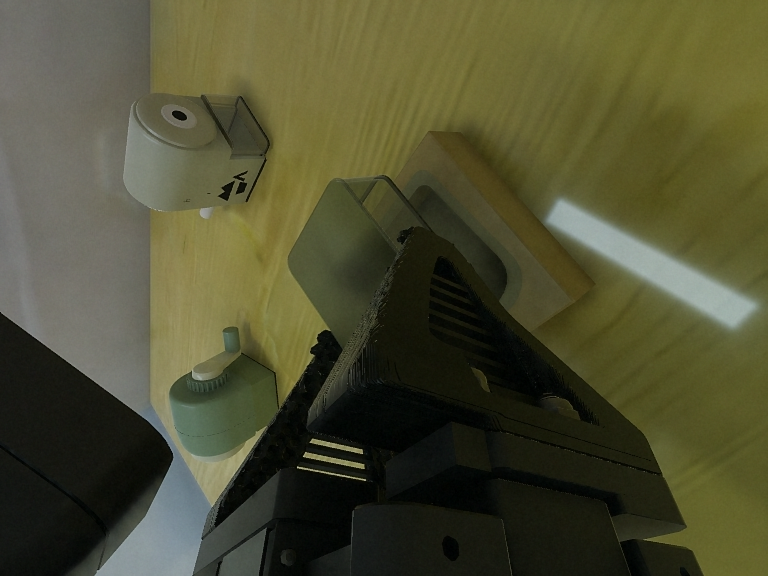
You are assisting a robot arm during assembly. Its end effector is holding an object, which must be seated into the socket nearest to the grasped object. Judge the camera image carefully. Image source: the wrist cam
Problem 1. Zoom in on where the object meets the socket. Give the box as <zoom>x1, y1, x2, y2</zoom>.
<zoom>170, 50, 510, 390</zoom>
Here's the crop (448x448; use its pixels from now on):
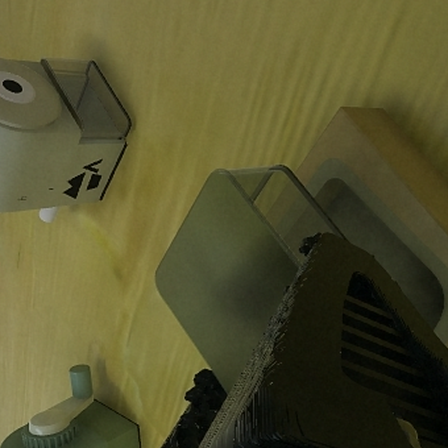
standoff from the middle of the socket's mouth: 0.032 m
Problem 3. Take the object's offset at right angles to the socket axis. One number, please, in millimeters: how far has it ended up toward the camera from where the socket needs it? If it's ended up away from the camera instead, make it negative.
+7 mm
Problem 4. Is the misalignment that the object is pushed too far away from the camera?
No
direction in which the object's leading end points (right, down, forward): [0.64, -0.26, 0.72]
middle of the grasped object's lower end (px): (296, 291)
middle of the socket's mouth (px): (346, 286)
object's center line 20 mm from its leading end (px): (249, 308)
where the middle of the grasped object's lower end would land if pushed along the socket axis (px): (358, 269)
